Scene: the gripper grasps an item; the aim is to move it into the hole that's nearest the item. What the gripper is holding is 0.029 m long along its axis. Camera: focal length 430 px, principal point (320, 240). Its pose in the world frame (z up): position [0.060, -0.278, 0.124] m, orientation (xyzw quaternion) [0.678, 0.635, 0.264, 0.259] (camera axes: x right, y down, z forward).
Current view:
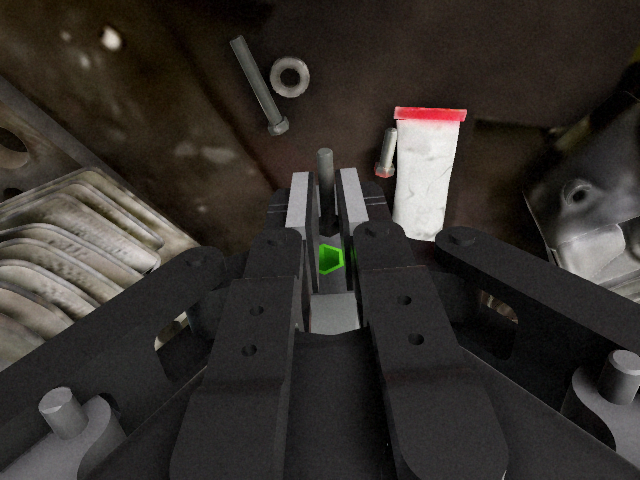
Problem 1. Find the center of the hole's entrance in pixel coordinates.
(324, 258)

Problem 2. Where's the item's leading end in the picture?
(329, 230)

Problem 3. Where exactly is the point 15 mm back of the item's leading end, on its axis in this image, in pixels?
(326, 193)

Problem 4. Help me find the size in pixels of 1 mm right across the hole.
2.6

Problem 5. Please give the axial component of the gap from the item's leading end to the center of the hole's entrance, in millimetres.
18

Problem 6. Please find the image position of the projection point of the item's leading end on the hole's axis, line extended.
(321, 223)

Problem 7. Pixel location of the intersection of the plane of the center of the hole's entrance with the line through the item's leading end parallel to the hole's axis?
(331, 265)

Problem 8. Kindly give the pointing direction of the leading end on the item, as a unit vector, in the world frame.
[0.99, 0.02, 0.11]

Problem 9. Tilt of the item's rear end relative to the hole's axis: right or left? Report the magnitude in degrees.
1° left

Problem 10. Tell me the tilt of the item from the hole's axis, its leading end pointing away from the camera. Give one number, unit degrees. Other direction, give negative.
-6

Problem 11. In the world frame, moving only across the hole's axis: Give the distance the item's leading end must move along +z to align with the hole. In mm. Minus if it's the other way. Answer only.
-4

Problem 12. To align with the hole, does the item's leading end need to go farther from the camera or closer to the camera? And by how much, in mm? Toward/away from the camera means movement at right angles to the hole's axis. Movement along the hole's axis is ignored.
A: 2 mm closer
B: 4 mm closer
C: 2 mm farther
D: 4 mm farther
D

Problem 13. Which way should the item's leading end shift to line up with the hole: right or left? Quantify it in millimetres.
2 mm left

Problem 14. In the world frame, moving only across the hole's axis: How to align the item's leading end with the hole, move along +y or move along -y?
-y
